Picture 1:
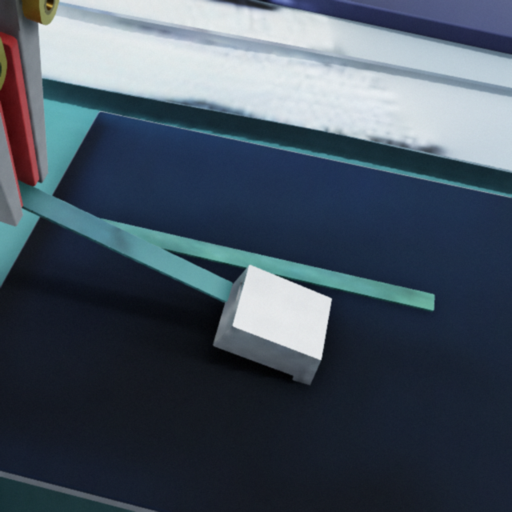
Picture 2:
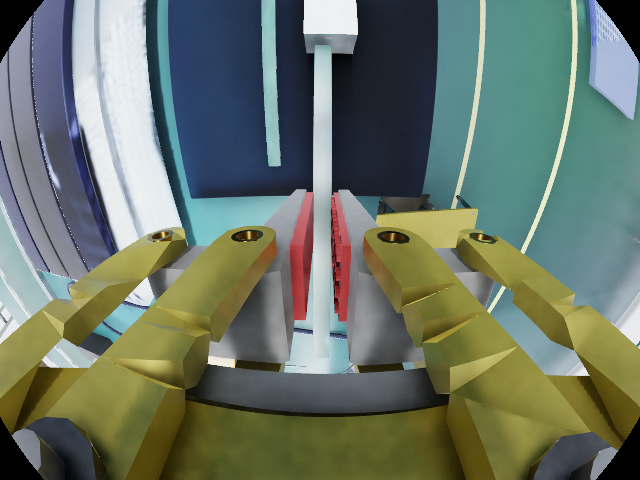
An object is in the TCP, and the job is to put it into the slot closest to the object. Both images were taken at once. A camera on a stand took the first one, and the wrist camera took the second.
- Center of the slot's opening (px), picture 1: [239, 290]
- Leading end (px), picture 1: [229, 293]
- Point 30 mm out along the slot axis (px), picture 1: [159, 258]
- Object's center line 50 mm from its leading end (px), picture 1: [98, 231]
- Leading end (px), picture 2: [322, 45]
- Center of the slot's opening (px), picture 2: [323, 37]
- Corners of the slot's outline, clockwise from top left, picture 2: [313, 36], [333, 36], [333, 39], [314, 39]
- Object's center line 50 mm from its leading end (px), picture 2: [322, 139]
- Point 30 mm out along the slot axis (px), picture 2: [323, 93]
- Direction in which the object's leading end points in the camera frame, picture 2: [0.01, -0.99, -0.14]
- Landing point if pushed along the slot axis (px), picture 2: [322, 42]
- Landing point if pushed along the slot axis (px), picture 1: [234, 295]
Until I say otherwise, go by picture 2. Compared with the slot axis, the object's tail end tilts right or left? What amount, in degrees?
0°
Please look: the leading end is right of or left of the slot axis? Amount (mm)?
0 mm
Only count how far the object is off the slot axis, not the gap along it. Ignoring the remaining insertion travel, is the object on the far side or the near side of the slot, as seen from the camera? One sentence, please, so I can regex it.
It is on the far side.
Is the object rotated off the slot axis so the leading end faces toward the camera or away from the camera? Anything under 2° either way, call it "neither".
Away
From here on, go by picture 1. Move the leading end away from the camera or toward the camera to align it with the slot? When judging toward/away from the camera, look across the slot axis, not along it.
Toward
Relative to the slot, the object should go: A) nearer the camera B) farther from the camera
A
